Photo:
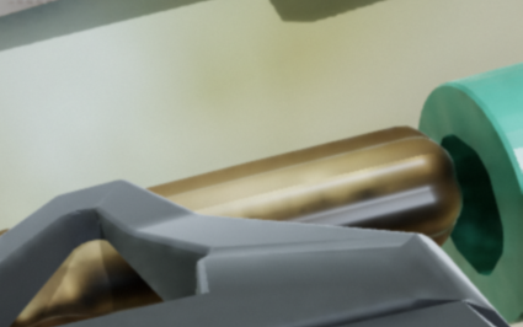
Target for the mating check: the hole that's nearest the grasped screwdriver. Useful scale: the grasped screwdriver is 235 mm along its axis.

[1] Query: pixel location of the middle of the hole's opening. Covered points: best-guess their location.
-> x=465, y=204
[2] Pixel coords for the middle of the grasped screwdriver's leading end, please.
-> x=451, y=180
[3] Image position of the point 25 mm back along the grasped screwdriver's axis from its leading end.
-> x=302, y=216
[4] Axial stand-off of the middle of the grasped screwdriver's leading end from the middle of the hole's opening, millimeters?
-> 2 mm
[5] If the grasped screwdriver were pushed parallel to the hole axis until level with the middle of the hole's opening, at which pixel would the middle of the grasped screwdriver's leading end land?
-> x=463, y=177
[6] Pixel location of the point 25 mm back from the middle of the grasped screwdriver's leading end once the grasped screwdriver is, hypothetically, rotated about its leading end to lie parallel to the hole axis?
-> x=302, y=217
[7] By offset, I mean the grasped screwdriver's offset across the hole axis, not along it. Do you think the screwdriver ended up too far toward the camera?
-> Yes
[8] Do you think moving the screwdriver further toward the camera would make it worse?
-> Yes
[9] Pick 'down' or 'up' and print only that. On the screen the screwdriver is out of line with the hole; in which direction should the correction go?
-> down
